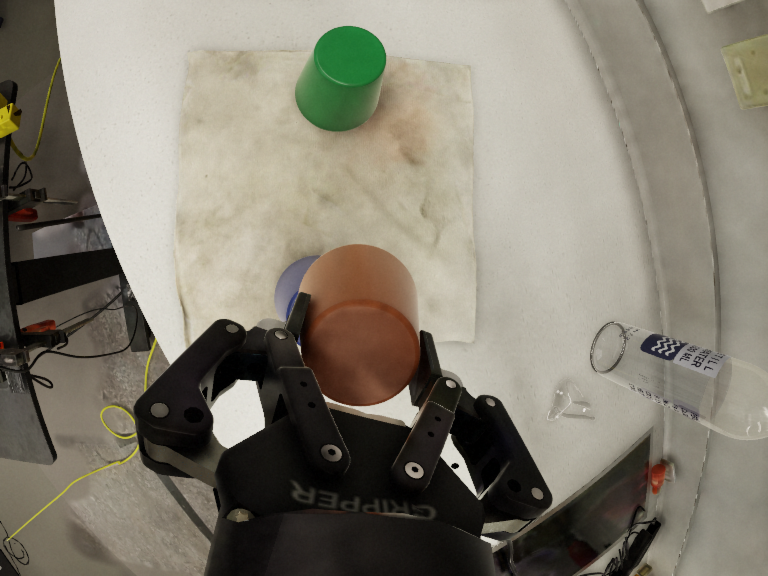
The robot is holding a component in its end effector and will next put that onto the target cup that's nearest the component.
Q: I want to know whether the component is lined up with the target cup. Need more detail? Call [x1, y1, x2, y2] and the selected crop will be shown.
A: [270, 180, 500, 410]
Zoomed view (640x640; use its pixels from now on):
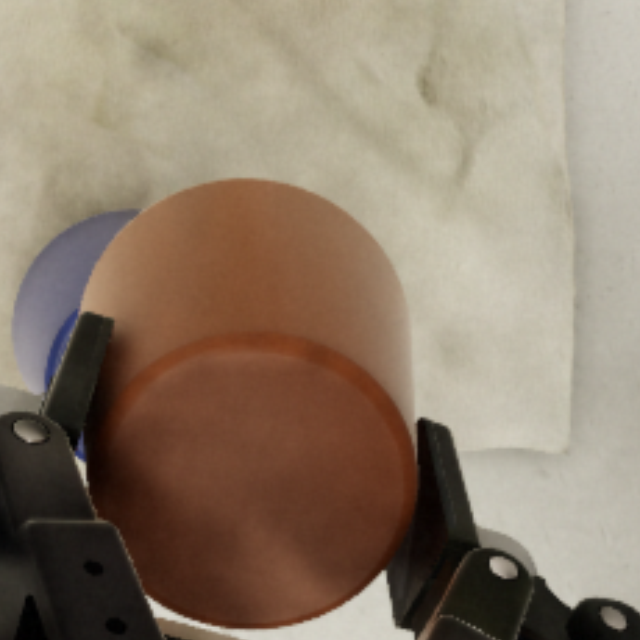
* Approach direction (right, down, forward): [-0.24, -0.15, 0.96]
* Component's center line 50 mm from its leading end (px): [249, 421]
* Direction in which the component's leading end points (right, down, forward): [-0.09, -0.26, 0.96]
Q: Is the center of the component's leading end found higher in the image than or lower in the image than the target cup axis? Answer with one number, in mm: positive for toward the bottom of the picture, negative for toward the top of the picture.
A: -13.0
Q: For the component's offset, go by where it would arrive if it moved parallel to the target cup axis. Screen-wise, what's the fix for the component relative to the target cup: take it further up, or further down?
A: Take it further down on the screen.
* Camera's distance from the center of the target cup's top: 25.6 cm
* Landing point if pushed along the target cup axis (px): [233, 330]
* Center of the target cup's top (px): [152, 385]
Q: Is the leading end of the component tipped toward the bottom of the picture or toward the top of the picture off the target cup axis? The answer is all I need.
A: Up
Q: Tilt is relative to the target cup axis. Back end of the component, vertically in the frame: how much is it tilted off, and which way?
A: 6°, down
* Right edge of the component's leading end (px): [408, 342]
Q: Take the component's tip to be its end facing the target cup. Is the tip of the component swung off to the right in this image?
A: Yes.
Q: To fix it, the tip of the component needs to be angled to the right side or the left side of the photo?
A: It needs to be angled to the left side.
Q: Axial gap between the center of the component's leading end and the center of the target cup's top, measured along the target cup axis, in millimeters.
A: Can't tell exactly from nearly end-on: about 12 to 38 mm. A look from the side would settle it.
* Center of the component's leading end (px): [244, 342]
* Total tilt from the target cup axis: 11 degrees
